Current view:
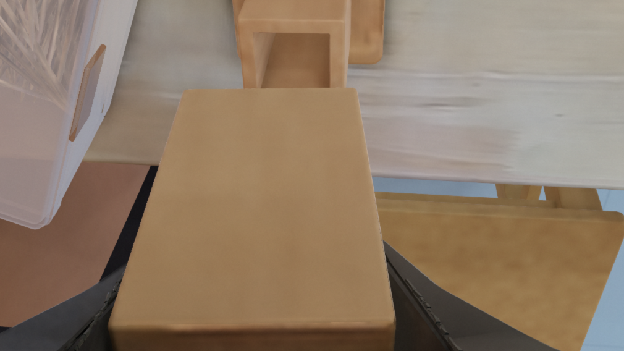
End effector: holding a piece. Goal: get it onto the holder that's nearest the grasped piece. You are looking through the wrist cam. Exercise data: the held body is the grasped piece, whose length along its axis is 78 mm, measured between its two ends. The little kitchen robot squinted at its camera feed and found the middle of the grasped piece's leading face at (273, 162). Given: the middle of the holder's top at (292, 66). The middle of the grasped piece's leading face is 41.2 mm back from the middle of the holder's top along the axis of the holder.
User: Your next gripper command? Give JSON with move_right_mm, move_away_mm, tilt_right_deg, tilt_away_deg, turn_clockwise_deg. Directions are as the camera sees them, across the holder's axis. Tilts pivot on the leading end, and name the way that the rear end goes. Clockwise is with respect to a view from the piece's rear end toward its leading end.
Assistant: {"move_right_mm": -0.4, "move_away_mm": -5.0, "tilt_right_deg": -5, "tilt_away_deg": 6, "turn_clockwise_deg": -1}
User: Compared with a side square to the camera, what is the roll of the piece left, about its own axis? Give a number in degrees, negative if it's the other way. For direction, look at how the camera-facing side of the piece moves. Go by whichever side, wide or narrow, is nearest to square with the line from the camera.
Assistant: 5
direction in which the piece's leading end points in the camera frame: [-0.02, -0.54, 0.84]
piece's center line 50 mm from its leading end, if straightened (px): (241, 312)
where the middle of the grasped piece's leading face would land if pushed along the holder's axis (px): (290, 81)
